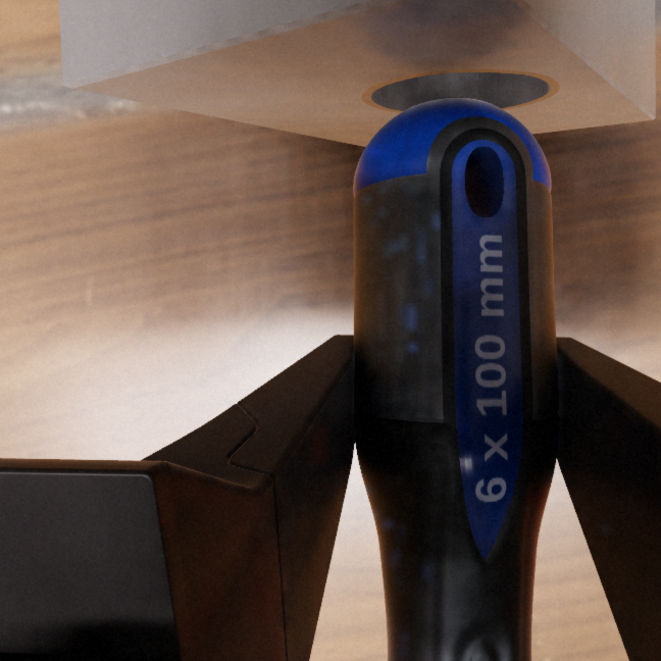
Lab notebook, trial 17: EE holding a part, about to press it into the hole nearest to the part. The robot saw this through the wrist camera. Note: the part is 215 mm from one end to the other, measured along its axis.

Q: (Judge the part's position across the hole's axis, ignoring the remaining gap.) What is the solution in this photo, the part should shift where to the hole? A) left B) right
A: B
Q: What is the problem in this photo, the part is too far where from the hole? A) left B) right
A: A
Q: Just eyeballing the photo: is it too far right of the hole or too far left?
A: It's too far left.
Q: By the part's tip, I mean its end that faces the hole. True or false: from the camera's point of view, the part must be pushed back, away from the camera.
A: True
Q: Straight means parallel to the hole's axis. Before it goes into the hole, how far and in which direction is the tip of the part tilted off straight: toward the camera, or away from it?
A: 10° away from the camera
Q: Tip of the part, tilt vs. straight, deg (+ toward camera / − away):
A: -10°
